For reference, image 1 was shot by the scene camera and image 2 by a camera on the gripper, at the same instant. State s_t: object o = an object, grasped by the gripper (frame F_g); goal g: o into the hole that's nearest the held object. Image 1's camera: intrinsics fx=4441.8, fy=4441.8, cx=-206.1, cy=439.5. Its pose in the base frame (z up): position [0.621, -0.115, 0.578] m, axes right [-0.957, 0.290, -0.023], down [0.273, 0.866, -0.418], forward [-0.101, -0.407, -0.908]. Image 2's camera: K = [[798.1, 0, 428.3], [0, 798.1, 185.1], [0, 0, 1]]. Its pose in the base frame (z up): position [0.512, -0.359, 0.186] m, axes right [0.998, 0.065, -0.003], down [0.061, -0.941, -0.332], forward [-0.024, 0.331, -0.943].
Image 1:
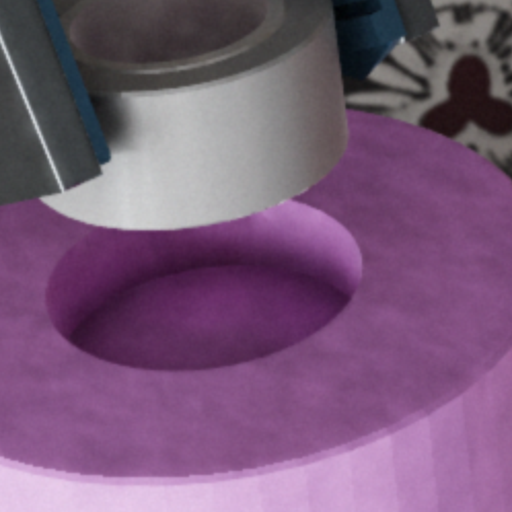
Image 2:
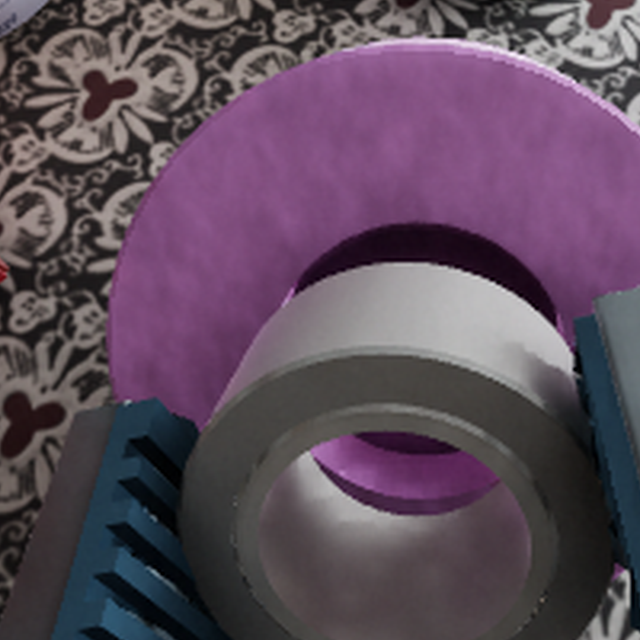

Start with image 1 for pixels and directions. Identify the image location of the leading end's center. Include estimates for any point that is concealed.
(188, 156)

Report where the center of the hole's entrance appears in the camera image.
(202, 279)

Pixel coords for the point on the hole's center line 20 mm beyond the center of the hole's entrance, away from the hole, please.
(183, 145)

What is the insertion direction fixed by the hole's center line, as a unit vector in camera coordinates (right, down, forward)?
[0.17, 0.81, 0.56]

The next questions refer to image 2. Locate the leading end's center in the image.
(411, 425)

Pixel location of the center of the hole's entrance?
(418, 365)

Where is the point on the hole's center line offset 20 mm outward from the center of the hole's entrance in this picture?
(409, 443)

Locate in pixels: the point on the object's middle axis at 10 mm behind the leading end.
(402, 484)

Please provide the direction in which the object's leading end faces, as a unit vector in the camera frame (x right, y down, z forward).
[0.06, -0.30, 0.95]

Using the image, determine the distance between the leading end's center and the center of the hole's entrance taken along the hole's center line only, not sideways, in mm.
19.4

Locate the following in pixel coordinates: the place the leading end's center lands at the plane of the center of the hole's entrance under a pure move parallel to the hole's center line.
(419, 353)

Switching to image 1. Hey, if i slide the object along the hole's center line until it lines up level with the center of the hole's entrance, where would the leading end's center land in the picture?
(207, 287)

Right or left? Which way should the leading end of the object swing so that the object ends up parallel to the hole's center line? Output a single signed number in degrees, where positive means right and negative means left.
0

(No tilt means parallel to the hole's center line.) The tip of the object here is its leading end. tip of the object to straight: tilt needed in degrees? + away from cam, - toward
+6°

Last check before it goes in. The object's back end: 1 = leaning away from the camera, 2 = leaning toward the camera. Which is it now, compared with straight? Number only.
1

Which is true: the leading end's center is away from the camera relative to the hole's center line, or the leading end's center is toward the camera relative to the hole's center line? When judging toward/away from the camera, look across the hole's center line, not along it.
toward

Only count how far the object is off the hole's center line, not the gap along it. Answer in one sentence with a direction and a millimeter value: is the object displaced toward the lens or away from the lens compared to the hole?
It is displaced 1.8 mm toward the lens.

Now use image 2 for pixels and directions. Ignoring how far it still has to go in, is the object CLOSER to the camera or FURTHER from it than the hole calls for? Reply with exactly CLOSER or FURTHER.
CLOSER

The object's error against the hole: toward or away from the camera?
Toward
